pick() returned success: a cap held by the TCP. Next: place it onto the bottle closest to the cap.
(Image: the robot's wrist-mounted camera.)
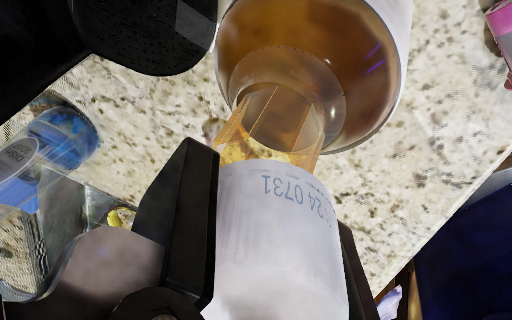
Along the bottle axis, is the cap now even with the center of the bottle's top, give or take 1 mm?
No

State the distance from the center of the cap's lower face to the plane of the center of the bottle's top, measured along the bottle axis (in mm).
10.9 mm

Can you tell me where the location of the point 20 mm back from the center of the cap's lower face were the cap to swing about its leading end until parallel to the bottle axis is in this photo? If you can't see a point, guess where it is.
(227, 295)

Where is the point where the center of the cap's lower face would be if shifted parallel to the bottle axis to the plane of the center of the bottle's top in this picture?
(276, 184)

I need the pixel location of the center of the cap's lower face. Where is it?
(262, 216)

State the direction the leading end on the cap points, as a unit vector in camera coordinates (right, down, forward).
[0.07, -0.60, 0.80]

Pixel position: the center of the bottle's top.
(253, 178)

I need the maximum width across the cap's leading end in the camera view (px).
145 px

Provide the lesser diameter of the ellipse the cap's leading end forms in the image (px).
104 px

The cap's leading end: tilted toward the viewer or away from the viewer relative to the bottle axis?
Away

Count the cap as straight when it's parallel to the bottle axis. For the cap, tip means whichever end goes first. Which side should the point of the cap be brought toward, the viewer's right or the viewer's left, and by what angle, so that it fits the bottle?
The viewer's right, 13°

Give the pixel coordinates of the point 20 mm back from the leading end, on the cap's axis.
(255, 300)
